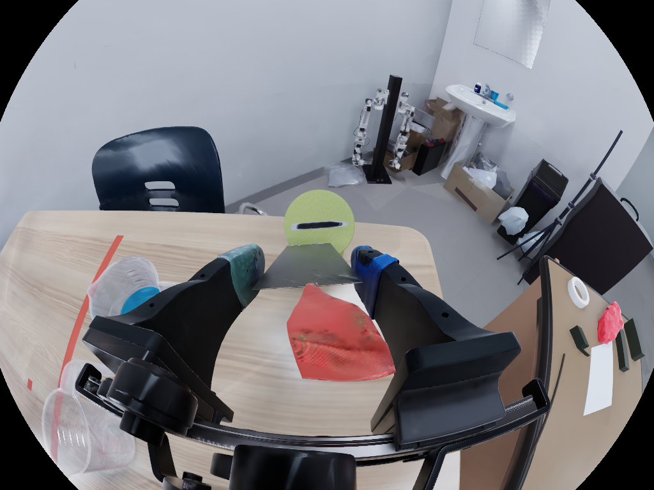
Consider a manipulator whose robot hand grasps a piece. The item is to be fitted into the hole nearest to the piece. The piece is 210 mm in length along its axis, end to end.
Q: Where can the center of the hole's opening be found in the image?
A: (319, 225)
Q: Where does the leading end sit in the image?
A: (308, 244)
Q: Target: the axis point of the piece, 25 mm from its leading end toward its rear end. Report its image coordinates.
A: (309, 247)
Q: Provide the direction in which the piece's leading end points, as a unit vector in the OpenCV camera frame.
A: [-0.09, -0.10, 0.99]
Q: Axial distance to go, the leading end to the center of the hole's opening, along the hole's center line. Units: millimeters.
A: Unclear when looking along the axis: probably 7 to 33 mm. A look from the side would settle it.
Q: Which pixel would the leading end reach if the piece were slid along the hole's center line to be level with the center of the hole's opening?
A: (308, 243)
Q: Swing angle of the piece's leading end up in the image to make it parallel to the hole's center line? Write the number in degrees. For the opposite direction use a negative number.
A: -1
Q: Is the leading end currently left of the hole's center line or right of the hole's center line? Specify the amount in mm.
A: 12 mm left
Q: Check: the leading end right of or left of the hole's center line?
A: Left
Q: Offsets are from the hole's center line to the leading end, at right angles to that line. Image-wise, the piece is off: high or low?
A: Low
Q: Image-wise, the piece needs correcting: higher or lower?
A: Higher
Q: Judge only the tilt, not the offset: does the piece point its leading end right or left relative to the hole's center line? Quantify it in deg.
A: 1° left
